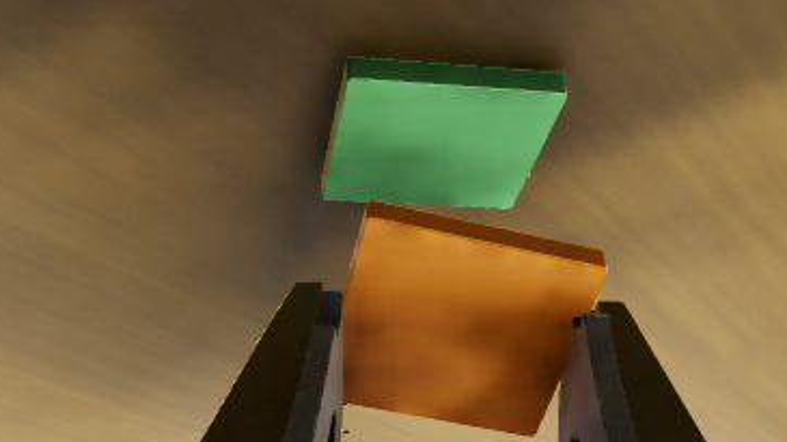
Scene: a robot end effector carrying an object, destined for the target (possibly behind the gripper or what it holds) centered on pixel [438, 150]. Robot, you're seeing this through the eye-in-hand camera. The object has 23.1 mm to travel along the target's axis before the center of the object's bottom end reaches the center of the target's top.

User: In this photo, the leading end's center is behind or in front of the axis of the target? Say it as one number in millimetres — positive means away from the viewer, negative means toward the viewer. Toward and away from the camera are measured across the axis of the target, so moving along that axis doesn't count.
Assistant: -3.0
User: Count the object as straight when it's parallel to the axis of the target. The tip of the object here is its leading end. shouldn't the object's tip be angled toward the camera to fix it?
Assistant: yes
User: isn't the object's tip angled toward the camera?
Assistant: no
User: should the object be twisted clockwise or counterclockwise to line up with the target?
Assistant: counterclockwise
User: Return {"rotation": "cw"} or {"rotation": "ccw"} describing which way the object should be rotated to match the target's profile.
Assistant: {"rotation": "ccw"}
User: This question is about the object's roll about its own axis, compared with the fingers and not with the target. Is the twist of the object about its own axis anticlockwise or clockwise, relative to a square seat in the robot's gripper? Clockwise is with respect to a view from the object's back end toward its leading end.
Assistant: Clockwise
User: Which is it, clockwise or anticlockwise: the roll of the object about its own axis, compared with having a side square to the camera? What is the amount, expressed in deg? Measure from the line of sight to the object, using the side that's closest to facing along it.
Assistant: Clockwise, 16 degrees
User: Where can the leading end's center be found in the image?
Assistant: [456, 316]
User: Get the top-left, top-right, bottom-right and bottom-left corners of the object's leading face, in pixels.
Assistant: [368, 197], [606, 249], [532, 417], [319, 378]
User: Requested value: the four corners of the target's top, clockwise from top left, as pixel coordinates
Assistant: [347, 78], [570, 94], [512, 209], [320, 201]
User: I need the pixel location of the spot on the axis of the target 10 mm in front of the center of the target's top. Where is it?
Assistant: [445, 224]
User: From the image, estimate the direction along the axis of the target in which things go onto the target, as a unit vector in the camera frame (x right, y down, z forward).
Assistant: [-0.09, -0.87, 0.48]
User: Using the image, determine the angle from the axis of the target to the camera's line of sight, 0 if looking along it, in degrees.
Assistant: 56 degrees
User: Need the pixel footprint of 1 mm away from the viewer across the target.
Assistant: 4.7
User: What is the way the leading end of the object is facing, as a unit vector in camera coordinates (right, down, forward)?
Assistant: [-0.03, -0.60, 0.80]
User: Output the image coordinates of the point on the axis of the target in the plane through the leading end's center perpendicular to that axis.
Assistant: [454, 328]
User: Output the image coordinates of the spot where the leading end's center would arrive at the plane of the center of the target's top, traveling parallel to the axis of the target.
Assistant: [440, 136]
